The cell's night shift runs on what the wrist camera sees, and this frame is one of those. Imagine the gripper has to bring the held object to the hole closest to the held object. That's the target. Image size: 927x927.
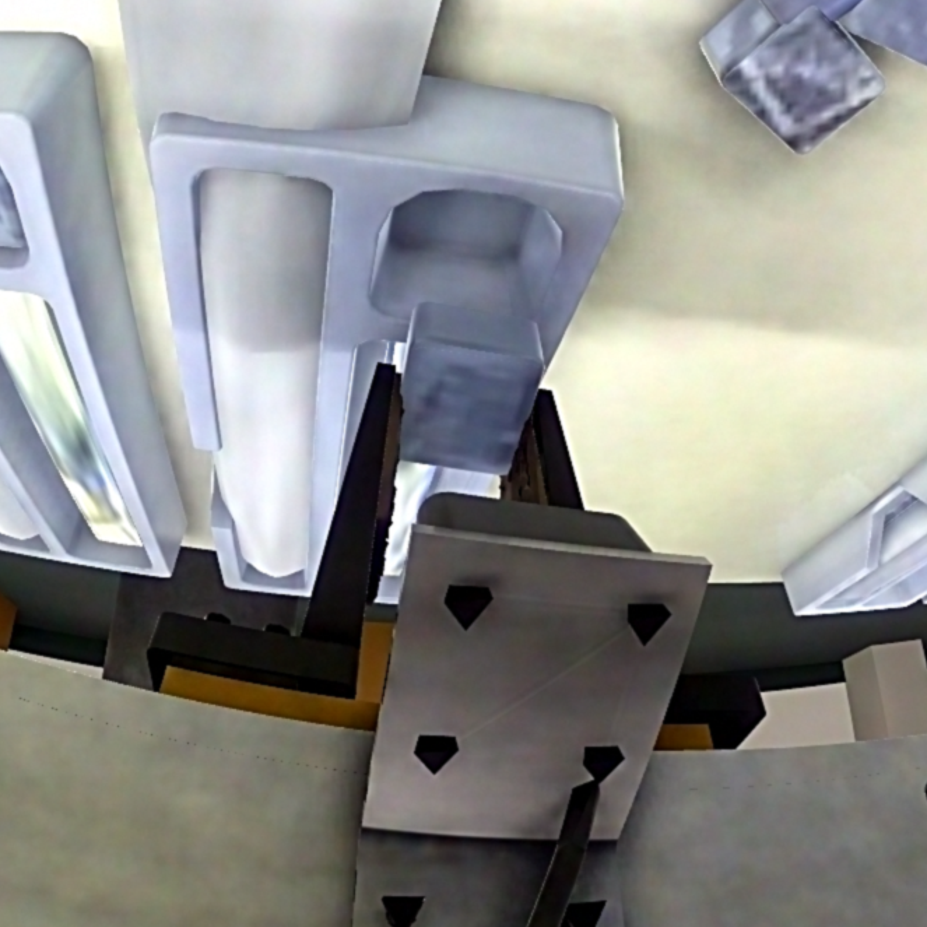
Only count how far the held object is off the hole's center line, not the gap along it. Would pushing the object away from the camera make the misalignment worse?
Yes

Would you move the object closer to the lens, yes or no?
Yes

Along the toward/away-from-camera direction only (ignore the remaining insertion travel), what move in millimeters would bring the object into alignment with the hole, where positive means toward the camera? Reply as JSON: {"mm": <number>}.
{"mm": 22.6}

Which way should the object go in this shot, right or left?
It should go right.

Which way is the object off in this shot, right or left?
It's off to the left.

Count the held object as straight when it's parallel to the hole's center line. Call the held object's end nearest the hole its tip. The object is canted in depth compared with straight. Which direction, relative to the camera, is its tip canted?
Away from the camera

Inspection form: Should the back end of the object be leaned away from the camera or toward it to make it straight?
The back end should be leaned 20° away from the camera.

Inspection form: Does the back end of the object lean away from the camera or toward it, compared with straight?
The back end leans 20° toward the camera.
